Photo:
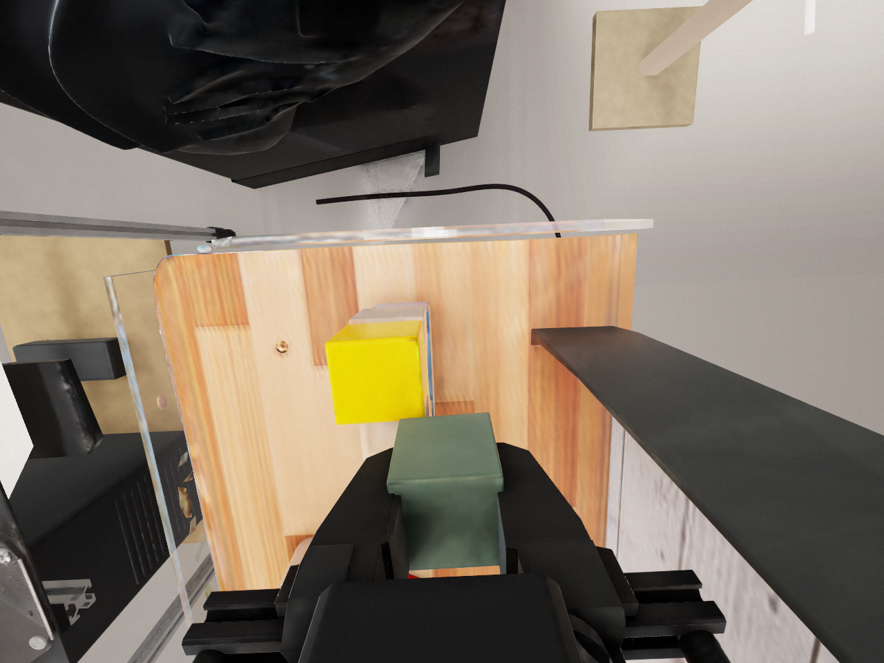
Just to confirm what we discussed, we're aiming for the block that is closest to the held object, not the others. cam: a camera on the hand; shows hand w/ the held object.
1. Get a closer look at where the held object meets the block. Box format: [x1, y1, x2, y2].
[280, 300, 560, 580]
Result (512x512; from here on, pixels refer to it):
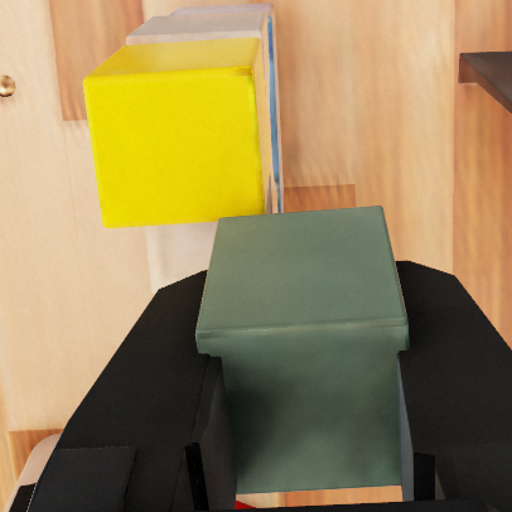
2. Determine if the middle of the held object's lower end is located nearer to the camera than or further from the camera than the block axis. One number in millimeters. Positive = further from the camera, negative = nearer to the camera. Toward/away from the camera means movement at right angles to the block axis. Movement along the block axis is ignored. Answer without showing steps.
-8.5
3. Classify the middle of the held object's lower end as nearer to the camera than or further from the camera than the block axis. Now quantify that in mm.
8.5 mm nearer
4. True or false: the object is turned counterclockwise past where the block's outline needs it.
True
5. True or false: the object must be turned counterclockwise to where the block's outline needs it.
False
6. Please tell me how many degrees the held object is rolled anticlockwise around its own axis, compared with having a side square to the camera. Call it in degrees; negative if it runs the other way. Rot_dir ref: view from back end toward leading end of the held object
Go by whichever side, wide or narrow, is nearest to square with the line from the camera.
4
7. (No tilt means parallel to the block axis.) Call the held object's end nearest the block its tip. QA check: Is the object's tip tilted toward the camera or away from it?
The tip is tilted 7° toward the camera.
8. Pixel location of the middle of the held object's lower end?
[307, 282]
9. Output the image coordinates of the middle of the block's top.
[209, 231]
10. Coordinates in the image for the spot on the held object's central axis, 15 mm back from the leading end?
[308, 343]
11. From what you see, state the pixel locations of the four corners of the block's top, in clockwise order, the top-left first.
[136, 168], [270, 162], [277, 291], [150, 297]
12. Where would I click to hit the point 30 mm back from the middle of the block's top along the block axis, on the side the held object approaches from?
[189, 308]
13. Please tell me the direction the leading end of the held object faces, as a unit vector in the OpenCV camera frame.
[0.00, -0.33, 0.94]
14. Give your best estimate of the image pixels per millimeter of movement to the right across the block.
4.5
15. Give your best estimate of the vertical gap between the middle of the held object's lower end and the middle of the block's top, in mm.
31.9
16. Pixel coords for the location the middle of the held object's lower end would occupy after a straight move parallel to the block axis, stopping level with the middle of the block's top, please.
[303, 205]
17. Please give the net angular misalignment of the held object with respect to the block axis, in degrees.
7
